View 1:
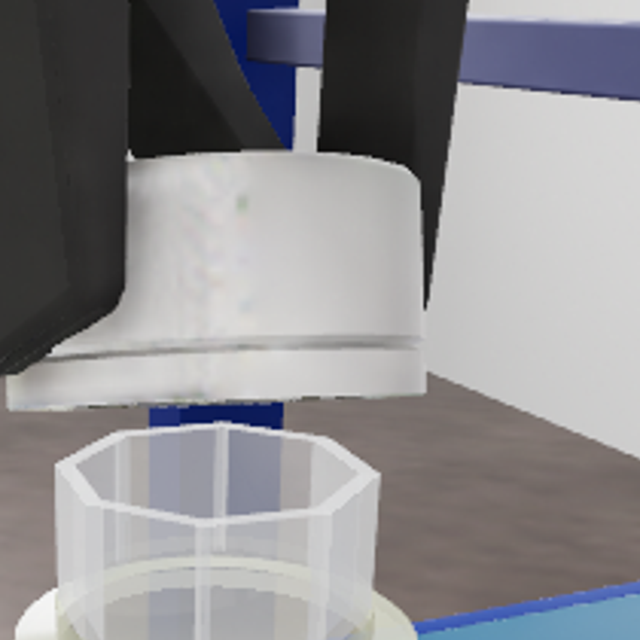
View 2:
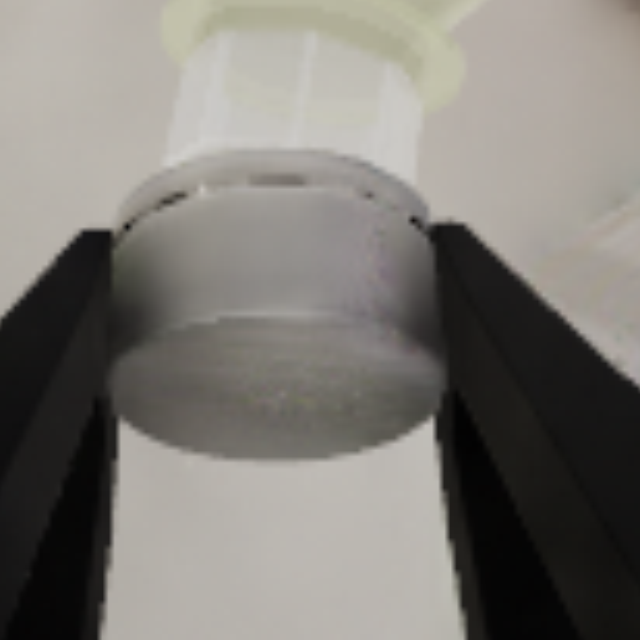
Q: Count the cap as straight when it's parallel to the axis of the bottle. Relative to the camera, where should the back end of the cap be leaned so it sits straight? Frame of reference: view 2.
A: Away from the camera
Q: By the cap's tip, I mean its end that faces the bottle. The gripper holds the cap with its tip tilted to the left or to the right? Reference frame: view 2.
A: The tip is tilted to the left.
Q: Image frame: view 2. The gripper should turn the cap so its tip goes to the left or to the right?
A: So the tip goes to the right.
